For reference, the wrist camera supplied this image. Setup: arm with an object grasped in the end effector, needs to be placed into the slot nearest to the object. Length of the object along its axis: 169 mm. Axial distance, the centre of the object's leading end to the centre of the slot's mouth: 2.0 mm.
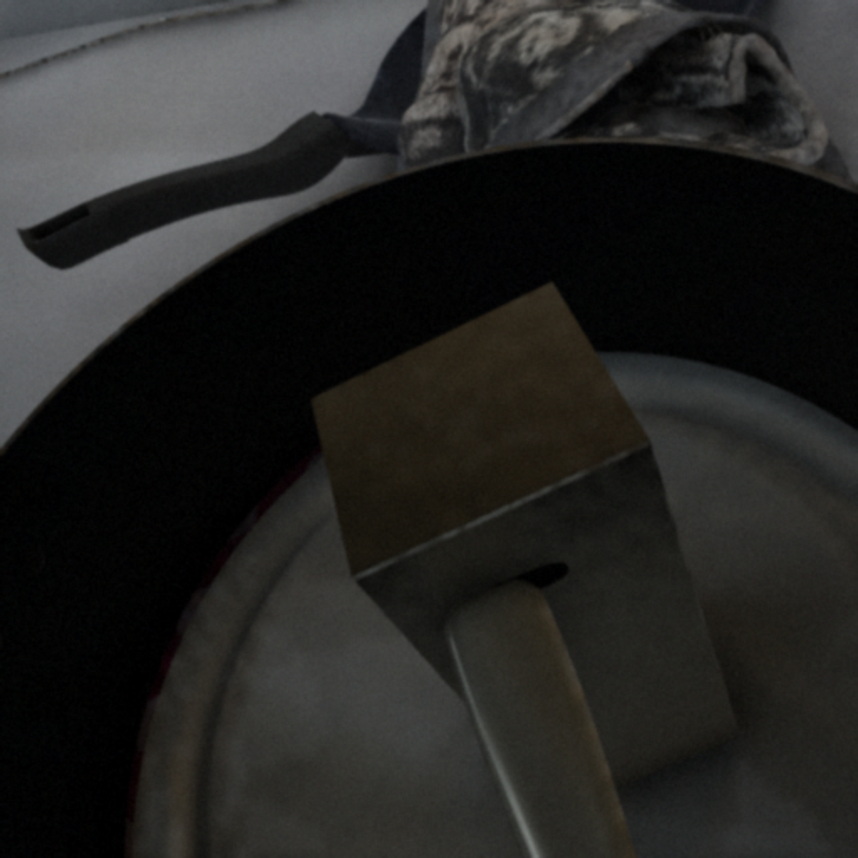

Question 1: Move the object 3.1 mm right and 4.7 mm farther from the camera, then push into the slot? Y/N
No. Tilt the object's rear end 8 degrees closer to the camera, pivoting on its leading end. Then make that move, and guide it straight in.

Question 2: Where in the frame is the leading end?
x=485, y=593

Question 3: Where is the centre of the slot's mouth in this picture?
x=508, y=591

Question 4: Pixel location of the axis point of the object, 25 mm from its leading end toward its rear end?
x=551, y=776

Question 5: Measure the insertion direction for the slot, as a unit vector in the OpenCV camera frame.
[-0.24, -0.68, 0.69]

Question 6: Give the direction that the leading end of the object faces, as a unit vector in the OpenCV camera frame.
[-0.28, -0.76, 0.59]

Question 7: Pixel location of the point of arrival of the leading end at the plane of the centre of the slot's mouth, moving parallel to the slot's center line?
x=481, y=581
